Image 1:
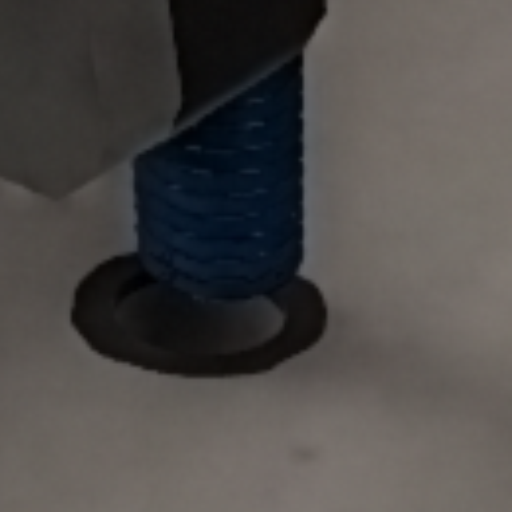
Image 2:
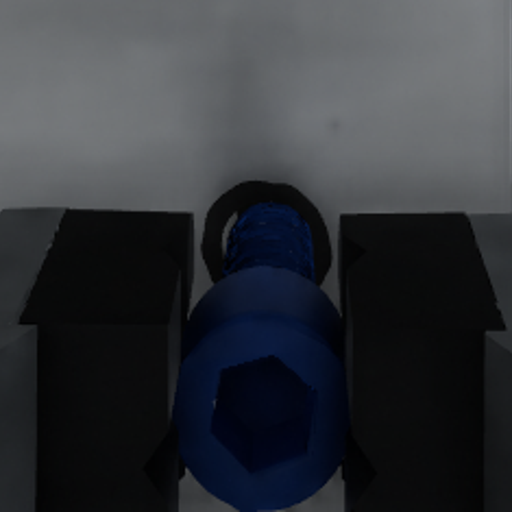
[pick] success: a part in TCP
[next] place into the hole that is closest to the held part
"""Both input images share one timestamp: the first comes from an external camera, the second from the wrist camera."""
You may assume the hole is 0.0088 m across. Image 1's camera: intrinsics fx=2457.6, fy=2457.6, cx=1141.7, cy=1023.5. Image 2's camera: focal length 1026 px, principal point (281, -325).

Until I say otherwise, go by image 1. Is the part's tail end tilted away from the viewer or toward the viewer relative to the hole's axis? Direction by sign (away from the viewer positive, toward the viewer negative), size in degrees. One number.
-6
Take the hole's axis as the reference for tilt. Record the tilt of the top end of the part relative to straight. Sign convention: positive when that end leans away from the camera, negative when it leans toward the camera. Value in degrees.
-6°
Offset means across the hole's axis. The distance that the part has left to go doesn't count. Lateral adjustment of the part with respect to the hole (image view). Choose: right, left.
Left
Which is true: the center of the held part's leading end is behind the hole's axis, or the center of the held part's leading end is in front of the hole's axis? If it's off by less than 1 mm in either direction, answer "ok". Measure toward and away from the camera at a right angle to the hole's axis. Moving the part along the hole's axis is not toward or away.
In front
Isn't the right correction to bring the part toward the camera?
No
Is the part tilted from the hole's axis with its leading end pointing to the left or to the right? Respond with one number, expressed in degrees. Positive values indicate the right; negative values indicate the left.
-1
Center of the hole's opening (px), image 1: (199, 308)
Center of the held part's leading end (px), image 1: (221, 257)
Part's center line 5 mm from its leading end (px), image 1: (218, 175)
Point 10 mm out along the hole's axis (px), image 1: (186, 136)
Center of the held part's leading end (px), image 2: (270, 244)
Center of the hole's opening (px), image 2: (265, 245)
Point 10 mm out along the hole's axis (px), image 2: (255, 301)
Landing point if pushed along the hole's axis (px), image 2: (273, 222)
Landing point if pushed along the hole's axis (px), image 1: (226, 331)
